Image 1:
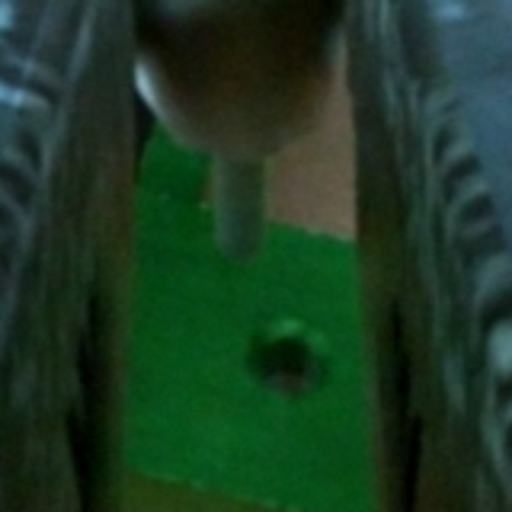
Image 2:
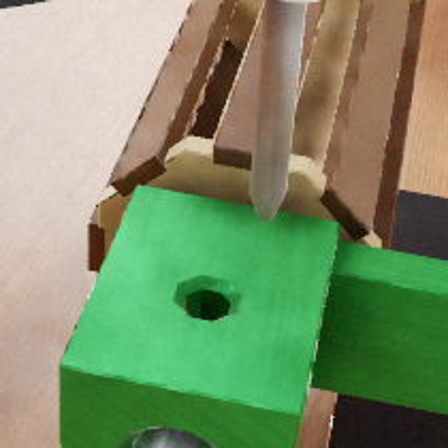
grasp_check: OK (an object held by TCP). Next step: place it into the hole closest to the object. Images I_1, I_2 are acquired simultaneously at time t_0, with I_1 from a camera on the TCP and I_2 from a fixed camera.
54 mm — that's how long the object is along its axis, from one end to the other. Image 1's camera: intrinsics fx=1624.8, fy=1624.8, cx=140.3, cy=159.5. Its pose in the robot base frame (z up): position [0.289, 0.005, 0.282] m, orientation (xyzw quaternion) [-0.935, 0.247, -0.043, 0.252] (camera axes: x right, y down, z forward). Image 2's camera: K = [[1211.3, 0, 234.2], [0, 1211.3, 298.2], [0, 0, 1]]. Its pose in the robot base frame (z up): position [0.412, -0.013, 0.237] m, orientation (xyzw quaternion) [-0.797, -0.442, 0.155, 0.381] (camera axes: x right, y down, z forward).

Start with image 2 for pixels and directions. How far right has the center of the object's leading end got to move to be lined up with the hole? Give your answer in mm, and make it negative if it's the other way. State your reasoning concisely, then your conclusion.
Leading end at [265, 218], hole at [207, 298]
Gap along the axis ≈ 8.9 mm
Pushed straight in, it lands at [257, 275]
Its miss has a component of 47.2 px right
Scale that way ≈ 8.12 px/mm
Offset = 47.2 / 8.12 = 5.8 mm
Answer: -5.8

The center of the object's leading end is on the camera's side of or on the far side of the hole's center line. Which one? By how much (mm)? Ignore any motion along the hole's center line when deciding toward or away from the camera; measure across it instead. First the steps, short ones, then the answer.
Image 2: leading end at [265, 218], hole at [207, 298]
Image 1: leading end at [241, 255], hole at [288, 360]
Let g be the gap along the axis, d the offset away from image 2's camera, and s the offset to the right in image 2
s ≈ 5.8 mm
In image 2 it looks 10.1 mm out along the axis: 0.75 g + 0.66 d - 0.02 s = 10.1
In image 1 it looks -5.1 mm across the axis (right is positive): -1.0 d + 0.04 s = -5.1
Solving: g = 8.9 mm, d = 5.3 mm
Answer: far side, 5.3 mm

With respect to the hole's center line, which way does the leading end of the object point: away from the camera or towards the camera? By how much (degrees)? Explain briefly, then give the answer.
If it were straight, the object would be seen about 52° from end-on
It's seen about 53° from end-on
Its tail end leans 53 - 52 = 1° away from the camera, so its leading end points towards the camera
Answer: towards, 1°
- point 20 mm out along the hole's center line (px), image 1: [297, 267]
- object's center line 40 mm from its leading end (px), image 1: [239, 16]
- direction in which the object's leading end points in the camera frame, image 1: [0.06, 0.47, 0.88]
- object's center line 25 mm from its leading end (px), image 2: [283, 31]
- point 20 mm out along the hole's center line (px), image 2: [220, 163]
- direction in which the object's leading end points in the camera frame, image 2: [-0.06, 0.75, 0.65]
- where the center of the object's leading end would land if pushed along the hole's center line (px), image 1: [240, 296]
